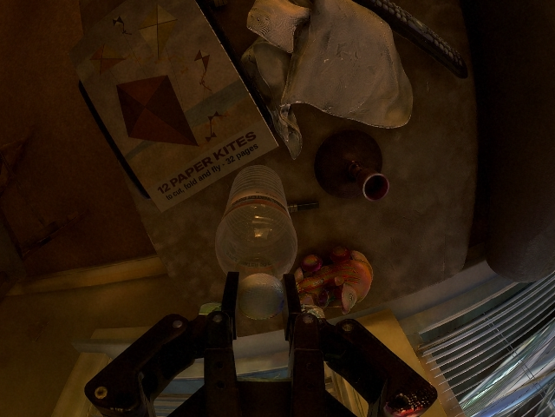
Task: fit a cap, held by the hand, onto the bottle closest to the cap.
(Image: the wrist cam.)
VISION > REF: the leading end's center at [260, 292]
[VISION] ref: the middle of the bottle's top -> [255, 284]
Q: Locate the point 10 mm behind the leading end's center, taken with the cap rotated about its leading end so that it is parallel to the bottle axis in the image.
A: [260, 303]
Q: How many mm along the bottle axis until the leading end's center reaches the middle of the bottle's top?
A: 7.7 mm
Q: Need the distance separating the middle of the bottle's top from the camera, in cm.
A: 16.9 cm
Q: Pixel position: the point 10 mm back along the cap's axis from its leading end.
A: [261, 302]
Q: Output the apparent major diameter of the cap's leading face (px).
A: 47 px
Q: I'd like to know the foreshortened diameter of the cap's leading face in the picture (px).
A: 37 px
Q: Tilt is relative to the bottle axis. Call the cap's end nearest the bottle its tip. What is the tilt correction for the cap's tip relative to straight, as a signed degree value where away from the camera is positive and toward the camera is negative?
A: -4°
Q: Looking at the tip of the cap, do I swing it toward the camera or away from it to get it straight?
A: Toward
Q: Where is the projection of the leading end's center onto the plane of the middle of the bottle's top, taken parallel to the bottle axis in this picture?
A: [260, 284]
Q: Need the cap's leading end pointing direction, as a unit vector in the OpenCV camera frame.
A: [-0.07, -0.34, 0.94]
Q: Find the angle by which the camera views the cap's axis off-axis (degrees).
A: 38°
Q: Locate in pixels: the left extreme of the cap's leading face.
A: [236, 292]
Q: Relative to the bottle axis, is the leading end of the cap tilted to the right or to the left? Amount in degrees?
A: 0°
